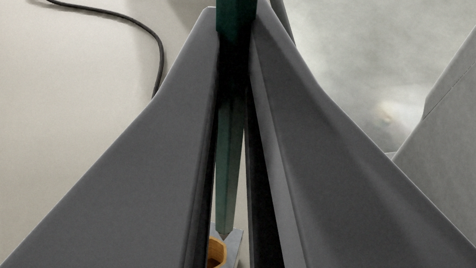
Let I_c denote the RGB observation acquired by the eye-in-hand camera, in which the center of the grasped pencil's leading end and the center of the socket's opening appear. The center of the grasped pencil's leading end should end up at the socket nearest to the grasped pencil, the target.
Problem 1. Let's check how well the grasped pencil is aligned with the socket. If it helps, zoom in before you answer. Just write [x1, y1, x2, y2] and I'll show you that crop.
[170, 158, 280, 268]
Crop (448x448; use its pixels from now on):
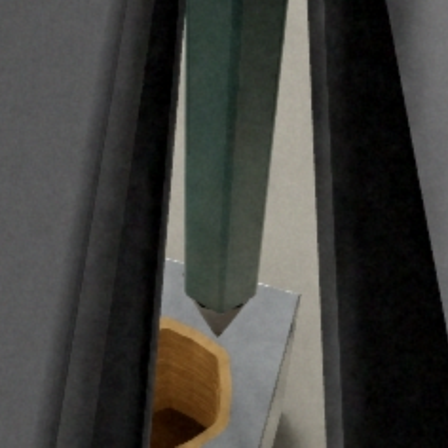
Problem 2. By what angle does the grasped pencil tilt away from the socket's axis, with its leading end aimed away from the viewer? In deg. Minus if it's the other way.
-1
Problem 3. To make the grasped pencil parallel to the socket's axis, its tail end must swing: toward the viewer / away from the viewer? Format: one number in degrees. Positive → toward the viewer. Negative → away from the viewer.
1
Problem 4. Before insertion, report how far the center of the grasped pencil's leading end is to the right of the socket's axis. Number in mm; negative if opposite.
5.5
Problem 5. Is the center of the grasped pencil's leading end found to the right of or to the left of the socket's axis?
right
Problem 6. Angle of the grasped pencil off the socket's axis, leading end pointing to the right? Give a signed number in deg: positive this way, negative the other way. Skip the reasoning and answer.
0
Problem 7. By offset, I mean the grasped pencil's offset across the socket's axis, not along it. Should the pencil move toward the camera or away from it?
toward
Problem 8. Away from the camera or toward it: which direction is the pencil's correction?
Toward the camera.
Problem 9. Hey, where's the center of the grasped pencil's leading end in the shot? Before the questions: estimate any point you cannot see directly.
(217, 335)
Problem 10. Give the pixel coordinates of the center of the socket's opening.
(163, 389)
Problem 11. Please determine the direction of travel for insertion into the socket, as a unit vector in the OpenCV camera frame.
[-0.04, 0.50, 0.86]
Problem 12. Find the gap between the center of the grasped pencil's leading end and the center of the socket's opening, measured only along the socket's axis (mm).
4.3
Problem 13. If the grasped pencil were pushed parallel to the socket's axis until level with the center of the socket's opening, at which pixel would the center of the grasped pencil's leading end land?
(217, 347)
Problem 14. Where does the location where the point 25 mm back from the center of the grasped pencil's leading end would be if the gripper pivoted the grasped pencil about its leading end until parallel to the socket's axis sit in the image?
(221, 252)
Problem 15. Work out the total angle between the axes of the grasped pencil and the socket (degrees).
1
